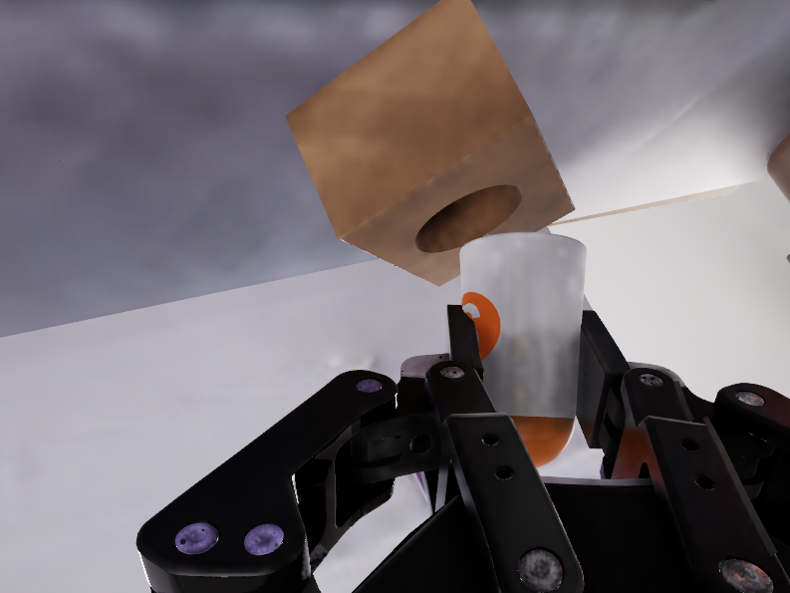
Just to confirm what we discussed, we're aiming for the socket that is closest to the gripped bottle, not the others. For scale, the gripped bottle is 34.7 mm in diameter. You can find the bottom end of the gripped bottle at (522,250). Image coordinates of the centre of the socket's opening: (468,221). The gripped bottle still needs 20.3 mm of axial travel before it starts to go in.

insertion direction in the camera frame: [-0.39, -0.89, 0.23]
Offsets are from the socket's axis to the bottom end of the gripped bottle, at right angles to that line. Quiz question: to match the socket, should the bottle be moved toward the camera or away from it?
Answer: Away from it
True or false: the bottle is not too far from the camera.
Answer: True
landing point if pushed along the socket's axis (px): (491,190)
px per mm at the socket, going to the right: 3.3
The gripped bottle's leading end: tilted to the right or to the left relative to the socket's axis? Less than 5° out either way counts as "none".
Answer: right
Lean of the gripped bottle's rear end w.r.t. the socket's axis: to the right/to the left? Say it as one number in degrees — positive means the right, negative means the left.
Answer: -26
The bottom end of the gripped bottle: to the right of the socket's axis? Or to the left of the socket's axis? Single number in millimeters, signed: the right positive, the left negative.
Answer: +10.0
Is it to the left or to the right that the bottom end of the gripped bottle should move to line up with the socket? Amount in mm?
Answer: left, 10.0 mm
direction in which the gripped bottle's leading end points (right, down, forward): [0.04, -0.99, 0.12]
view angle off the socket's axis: 68°
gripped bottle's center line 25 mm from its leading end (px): (520,339)
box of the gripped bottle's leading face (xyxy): [459, 230, 587, 266]
